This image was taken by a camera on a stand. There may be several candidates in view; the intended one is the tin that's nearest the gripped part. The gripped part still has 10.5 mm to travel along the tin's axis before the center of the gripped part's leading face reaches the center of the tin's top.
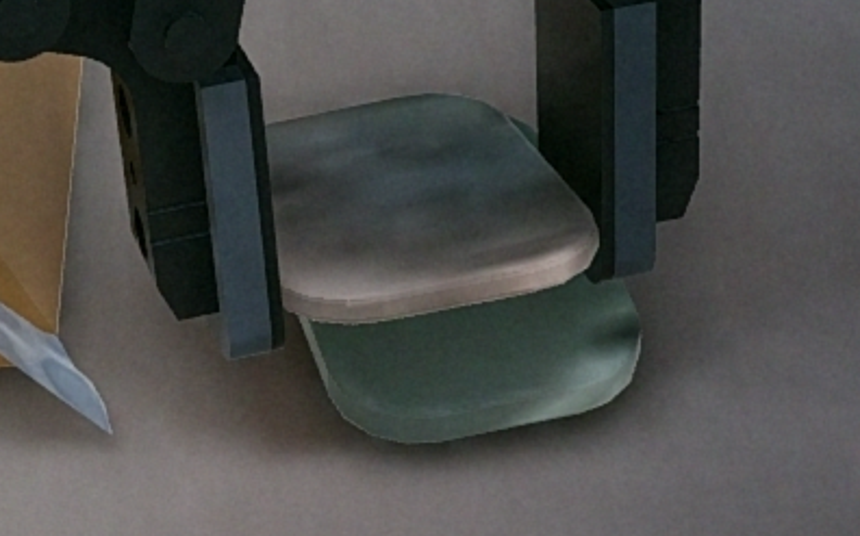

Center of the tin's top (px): (443, 250)
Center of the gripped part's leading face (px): (395, 215)
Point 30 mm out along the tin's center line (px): (448, 68)
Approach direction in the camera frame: [0.05, 0.73, 0.68]
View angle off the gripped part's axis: 64°
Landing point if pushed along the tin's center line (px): (394, 276)
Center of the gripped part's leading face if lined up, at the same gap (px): (445, 189)
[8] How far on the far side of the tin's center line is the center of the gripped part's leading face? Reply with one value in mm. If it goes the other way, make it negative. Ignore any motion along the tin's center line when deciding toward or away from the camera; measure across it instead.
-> -4.8
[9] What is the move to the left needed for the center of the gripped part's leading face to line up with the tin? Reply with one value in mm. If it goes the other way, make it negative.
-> -6.1
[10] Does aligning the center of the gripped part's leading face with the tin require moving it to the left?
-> No
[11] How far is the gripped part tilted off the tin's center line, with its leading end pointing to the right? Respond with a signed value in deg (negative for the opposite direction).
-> +5
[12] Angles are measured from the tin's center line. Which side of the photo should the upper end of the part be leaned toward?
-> The right.
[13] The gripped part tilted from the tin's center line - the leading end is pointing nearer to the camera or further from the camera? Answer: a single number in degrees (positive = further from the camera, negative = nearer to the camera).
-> -17
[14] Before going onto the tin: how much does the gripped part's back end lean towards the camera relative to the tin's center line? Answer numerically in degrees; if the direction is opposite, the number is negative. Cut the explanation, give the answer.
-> -17
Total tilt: 17°
